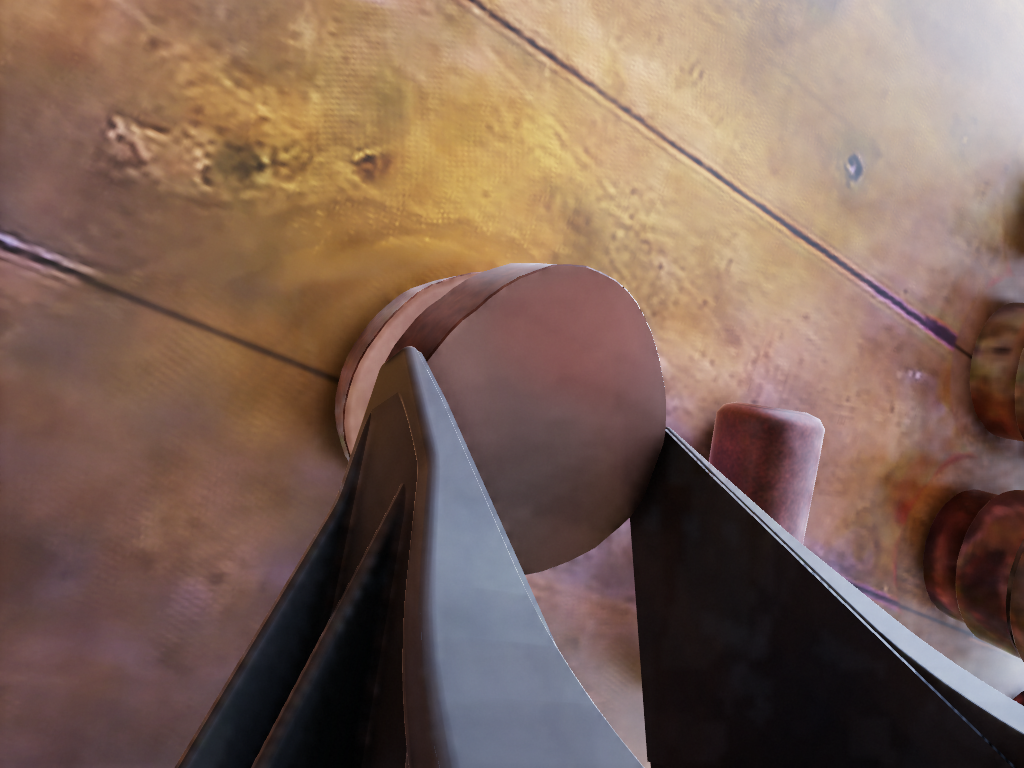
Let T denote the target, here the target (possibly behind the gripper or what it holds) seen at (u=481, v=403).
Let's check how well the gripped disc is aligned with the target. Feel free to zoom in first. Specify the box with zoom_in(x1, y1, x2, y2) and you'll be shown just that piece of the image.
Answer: zoom_in(120, 140, 680, 700)
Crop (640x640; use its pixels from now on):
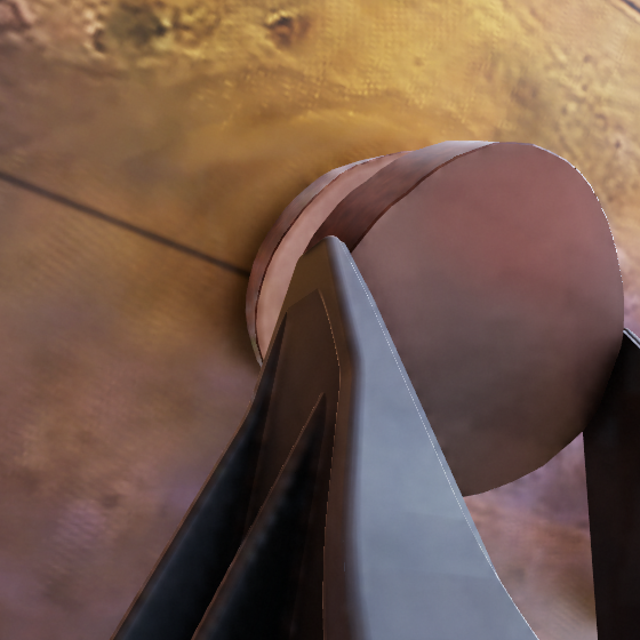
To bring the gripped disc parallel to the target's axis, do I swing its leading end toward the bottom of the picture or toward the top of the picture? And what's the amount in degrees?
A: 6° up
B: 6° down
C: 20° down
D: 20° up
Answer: B
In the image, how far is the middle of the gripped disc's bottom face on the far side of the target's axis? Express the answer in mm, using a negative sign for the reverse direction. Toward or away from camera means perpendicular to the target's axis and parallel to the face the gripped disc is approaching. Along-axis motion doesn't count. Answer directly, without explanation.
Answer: 0.0
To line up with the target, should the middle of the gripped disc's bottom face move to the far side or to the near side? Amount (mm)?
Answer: 0.0 mm
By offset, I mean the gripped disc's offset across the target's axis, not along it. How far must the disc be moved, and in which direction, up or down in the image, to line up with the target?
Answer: 0.8 mm down
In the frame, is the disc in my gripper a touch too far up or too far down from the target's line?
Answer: up
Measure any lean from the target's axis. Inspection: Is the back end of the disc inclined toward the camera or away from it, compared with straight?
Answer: The back end is inclined 7° away from the camera.
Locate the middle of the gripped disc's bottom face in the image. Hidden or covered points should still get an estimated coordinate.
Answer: (440, 306)
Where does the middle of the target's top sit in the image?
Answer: (413, 301)
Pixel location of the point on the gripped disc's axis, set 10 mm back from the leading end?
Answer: (463, 319)
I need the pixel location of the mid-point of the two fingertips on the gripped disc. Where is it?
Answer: (475, 294)
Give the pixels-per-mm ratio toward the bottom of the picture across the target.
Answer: 4.6
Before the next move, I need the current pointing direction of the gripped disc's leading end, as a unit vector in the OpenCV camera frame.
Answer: [-0.46, -0.22, 0.86]
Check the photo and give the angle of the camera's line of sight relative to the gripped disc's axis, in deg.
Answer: 31°
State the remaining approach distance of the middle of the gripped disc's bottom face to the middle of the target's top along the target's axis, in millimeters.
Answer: 14.6 mm
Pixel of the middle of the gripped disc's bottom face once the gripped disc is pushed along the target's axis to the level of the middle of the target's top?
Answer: (414, 298)
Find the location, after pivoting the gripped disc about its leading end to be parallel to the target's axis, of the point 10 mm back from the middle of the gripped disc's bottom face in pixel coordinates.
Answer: (460, 312)
